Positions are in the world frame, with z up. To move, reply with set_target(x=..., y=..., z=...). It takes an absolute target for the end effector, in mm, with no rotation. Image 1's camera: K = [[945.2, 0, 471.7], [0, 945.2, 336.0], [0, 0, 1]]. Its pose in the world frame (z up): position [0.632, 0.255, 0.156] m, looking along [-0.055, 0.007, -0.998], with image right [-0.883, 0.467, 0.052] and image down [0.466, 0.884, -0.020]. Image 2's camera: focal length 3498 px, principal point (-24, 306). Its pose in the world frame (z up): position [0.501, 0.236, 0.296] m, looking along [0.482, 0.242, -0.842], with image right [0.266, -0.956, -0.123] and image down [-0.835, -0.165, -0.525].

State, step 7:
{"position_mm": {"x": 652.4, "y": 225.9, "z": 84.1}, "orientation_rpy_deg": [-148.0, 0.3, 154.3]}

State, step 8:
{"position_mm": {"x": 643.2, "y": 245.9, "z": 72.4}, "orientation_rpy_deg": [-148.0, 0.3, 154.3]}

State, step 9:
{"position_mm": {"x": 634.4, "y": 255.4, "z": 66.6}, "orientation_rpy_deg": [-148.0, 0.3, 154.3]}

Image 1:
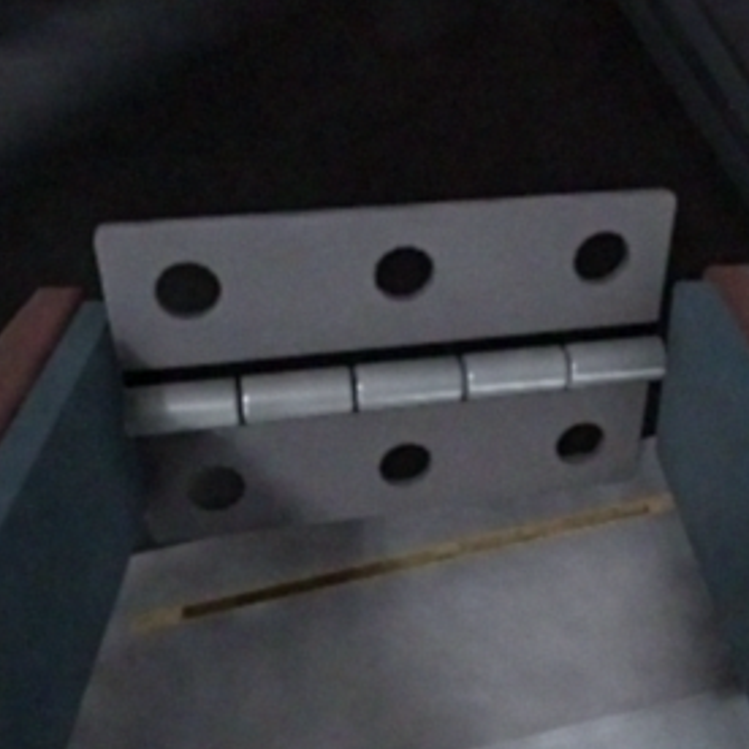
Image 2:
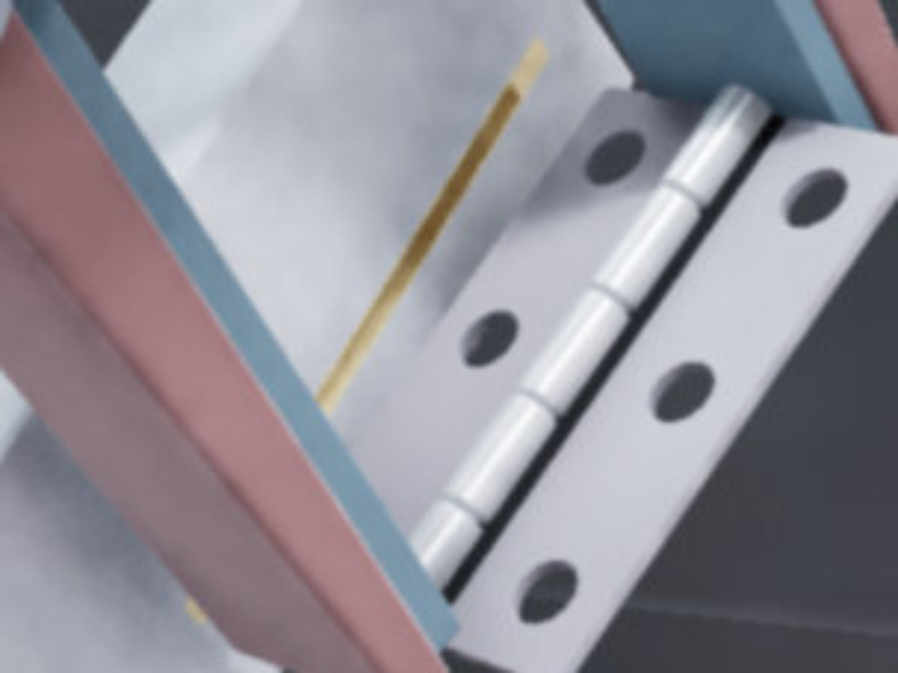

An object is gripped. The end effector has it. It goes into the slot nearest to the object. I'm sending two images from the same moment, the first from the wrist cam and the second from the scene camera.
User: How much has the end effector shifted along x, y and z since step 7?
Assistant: {"x": -18.0, "y": 29.5, "z": -17.5}

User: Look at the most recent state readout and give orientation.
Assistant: [-148.0, 0.3, 154.3]

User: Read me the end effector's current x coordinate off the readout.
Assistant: 634.4

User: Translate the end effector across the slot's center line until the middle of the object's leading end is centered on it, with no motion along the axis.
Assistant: set_target(x=634.7, y=255.7, z=67.2)
